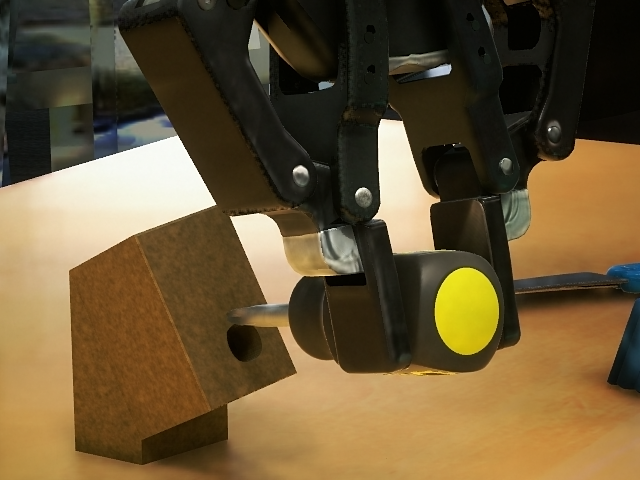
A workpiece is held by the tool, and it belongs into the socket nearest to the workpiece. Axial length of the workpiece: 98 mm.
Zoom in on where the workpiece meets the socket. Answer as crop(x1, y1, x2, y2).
crop(80, 190, 320, 430)
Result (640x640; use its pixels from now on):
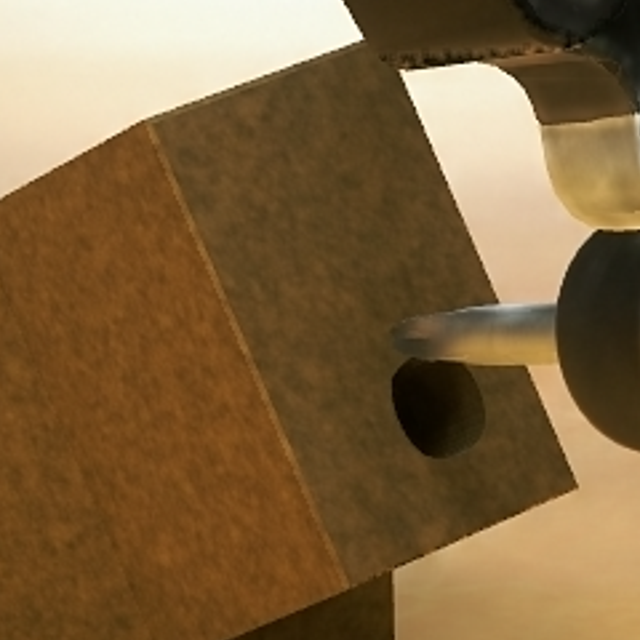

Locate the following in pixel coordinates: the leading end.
(399, 337)

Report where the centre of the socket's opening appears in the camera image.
(438, 404)

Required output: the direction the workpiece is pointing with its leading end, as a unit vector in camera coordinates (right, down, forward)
[-0.63, 0.04, 0.78]

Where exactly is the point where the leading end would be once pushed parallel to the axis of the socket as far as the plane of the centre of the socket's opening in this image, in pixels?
(345, 363)

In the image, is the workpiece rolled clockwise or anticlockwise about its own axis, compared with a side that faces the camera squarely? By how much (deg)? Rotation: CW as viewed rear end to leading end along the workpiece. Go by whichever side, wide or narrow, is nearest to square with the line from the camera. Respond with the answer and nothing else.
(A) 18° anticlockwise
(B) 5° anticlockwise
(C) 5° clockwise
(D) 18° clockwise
B

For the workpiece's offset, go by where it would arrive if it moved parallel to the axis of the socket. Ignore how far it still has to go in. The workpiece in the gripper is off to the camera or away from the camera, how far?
To the camera, 9 mm.

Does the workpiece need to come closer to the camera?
No.
